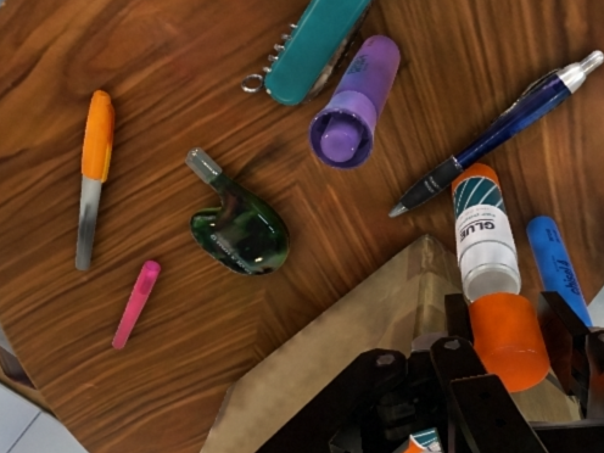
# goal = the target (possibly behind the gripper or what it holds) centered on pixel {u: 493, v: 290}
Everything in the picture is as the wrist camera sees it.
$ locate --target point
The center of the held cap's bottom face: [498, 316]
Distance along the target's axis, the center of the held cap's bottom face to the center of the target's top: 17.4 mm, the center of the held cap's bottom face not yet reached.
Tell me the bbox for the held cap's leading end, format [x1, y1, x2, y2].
[462, 291, 534, 338]
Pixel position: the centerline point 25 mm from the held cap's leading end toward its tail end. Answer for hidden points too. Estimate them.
[509, 372]
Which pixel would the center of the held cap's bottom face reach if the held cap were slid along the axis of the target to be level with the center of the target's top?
[493, 287]
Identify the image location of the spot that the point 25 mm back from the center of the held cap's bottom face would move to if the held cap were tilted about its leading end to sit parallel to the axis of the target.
[506, 367]
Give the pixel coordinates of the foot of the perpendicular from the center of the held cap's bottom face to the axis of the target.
[497, 319]
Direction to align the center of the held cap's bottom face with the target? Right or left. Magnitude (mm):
Left, 0.5 mm
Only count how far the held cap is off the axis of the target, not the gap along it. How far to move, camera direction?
1.5 mm away from the camera.
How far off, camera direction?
1.5 mm too close to the camera.
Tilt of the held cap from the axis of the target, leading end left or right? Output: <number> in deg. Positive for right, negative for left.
-1
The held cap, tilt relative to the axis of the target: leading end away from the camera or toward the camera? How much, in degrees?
Toward, 6 degrees
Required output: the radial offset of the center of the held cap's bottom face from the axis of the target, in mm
1.6 mm
